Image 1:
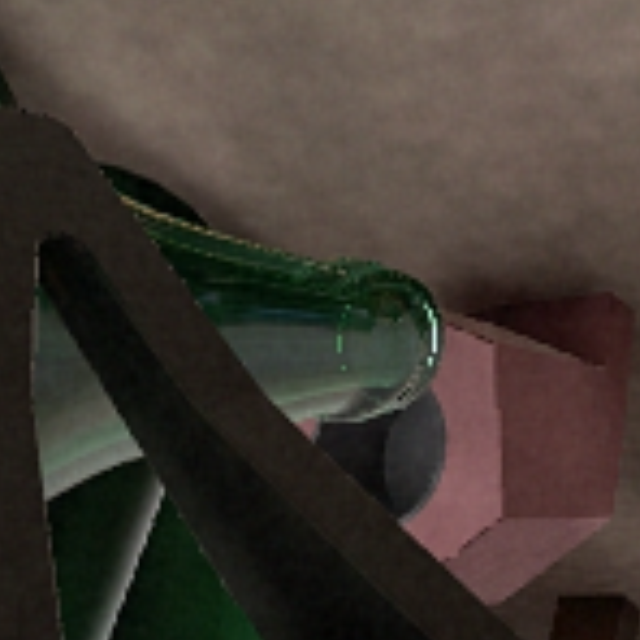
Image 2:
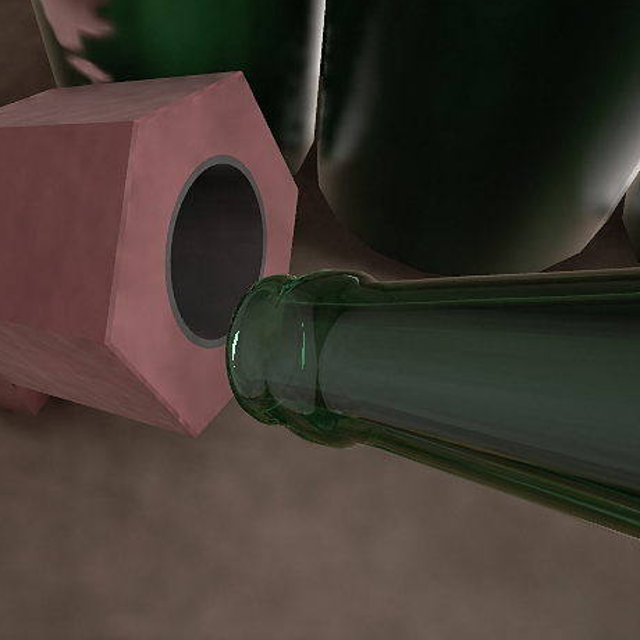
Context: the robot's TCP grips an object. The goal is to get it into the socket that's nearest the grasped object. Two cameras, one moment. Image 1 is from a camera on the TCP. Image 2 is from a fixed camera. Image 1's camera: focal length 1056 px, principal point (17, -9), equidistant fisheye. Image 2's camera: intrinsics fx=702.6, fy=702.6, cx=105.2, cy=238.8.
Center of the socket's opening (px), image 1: (374, 449)
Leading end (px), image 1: (389, 340)
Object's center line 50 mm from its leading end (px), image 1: (207, 336)
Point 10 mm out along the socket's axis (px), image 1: (342, 445)
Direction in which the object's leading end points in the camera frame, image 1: [0.80, 0.24, 0.55]
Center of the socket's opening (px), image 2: (221, 252)
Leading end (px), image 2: (266, 347)
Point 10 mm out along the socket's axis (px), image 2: (275, 257)
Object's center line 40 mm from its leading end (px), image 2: (510, 382)
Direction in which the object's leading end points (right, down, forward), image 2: [-0.67, -0.01, 0.74]
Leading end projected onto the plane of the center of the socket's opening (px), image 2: (248, 343)
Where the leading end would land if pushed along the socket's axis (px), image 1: (400, 342)
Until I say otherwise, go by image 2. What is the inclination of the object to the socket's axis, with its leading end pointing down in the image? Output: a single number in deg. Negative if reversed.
2.3
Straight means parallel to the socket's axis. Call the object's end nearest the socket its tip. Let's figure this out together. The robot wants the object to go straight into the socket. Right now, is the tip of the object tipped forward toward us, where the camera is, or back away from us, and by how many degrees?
Back away from us, 8.3 degrees.
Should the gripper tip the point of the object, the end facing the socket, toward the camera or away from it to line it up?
Toward the camera
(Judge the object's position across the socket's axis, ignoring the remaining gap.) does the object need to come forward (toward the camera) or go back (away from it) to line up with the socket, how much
forward, 14 mm
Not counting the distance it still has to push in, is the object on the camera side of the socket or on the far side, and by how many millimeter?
On the far side, 14 mm.
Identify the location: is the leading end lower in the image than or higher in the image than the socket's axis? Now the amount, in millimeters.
Lower, 15 mm
